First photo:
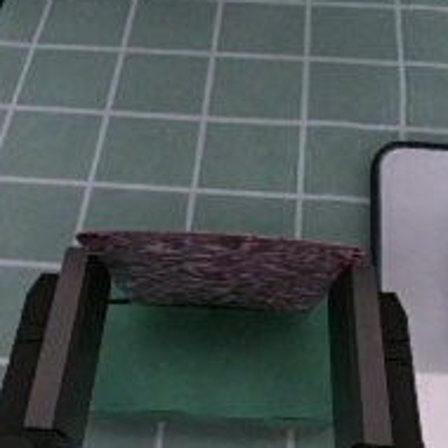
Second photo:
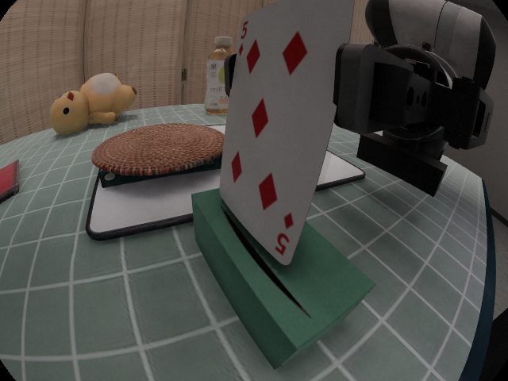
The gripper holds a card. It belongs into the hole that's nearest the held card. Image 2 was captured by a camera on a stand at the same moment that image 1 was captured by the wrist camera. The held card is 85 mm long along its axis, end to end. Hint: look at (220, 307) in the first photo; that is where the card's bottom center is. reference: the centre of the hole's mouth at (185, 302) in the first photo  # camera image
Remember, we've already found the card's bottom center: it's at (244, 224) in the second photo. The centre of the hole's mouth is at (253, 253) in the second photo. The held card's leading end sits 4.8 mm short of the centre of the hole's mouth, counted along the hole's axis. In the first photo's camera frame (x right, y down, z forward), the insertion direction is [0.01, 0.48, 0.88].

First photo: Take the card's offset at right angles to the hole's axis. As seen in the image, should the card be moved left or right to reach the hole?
Left
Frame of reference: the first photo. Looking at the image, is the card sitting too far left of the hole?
No
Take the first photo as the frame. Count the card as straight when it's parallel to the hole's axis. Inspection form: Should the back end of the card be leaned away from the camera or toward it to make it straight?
The back end should be leaned 6° away from the camera.
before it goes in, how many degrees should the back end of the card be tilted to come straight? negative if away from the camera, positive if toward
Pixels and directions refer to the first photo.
-6°
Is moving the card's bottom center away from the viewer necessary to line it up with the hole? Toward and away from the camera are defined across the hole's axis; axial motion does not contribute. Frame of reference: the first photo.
Yes
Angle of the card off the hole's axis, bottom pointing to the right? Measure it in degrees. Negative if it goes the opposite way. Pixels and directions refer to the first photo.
-1
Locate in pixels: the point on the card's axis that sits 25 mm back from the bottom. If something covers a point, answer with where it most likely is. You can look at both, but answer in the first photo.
(220, 293)
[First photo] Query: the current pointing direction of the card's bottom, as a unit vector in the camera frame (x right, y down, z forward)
[-0.04, 0.39, 0.92]
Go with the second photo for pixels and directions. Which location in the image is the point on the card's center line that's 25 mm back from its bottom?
(253, 167)
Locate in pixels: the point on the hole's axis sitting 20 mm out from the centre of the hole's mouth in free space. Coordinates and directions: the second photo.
(259, 213)
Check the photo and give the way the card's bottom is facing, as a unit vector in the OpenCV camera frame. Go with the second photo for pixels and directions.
[-0.15, 0.89, 0.44]
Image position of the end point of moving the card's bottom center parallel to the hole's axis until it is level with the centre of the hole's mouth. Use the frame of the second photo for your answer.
(243, 232)
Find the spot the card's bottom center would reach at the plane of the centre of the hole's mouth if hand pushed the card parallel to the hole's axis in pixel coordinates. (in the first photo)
(221, 311)
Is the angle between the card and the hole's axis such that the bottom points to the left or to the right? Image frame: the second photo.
Left
